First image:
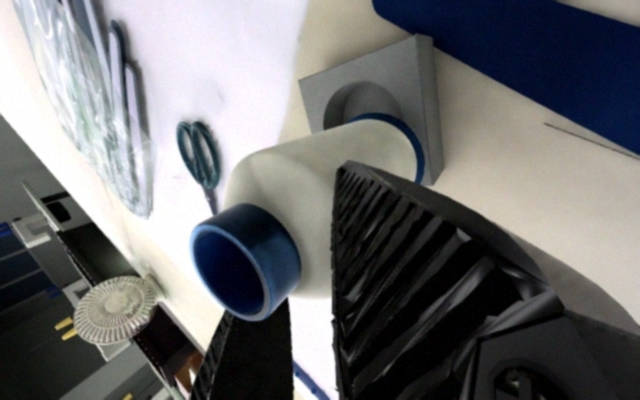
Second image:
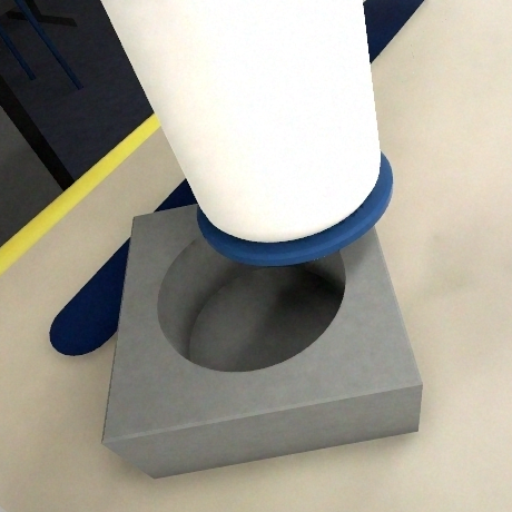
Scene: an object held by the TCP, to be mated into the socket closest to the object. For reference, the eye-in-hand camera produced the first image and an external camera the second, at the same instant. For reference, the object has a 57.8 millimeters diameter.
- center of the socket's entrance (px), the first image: [359, 129]
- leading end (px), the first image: [373, 163]
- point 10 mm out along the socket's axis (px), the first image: [352, 132]
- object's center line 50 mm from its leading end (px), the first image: [336, 191]
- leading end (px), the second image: [294, 195]
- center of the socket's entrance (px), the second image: [250, 283]
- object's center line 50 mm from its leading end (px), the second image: [243, 18]
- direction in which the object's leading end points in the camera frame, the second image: [0.21, 0.68, 0.71]
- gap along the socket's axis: 18.6 mm
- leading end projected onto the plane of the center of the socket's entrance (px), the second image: [303, 236]
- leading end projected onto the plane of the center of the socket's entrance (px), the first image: [385, 154]
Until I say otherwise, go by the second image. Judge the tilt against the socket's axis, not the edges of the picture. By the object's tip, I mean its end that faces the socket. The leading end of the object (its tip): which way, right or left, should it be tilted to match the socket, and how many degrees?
Left, 2°
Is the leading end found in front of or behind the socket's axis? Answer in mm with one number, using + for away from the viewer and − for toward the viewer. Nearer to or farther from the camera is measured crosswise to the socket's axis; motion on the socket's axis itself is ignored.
12.0
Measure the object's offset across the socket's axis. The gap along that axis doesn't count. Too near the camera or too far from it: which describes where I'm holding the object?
Too far from it.
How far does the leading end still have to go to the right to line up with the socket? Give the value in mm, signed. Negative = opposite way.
-20.5
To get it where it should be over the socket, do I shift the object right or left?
left
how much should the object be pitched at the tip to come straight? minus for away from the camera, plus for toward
-6°
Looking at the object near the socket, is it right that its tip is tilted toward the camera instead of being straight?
Yes
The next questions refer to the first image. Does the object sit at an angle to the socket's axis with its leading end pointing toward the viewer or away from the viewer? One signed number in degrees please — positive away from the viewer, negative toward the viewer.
6
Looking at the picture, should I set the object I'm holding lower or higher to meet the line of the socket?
higher
